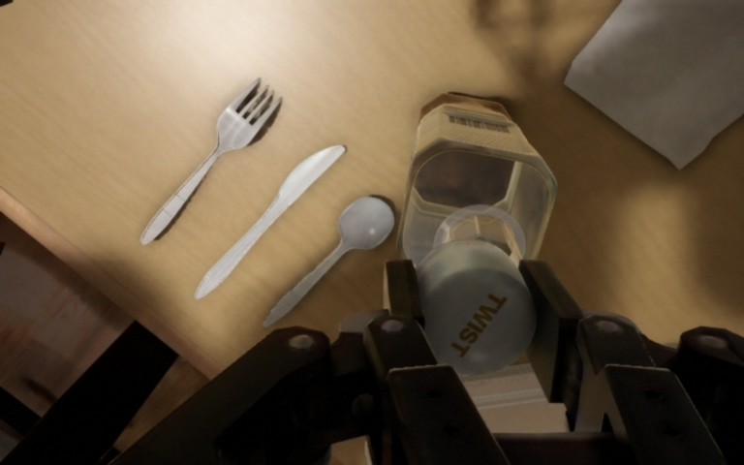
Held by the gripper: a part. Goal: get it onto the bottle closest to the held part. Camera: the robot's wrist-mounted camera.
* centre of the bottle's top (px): (482, 270)
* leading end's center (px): (463, 292)
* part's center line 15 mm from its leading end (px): (472, 314)
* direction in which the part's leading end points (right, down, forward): [0.00, -0.27, 0.96]
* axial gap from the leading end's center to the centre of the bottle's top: 28 mm
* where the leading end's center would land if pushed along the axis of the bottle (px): (460, 255)
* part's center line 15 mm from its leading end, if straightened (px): (466, 318)
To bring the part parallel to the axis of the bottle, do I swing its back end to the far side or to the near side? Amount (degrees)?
3.3° to the far side
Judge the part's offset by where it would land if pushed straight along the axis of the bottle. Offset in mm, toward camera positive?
6 mm
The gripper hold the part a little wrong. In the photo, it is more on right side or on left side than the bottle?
Left side
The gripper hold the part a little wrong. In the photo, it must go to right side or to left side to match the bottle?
Right side
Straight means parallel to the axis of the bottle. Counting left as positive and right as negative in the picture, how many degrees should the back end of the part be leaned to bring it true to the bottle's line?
6.4°
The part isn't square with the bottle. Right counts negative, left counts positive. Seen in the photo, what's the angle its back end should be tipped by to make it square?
6.4°
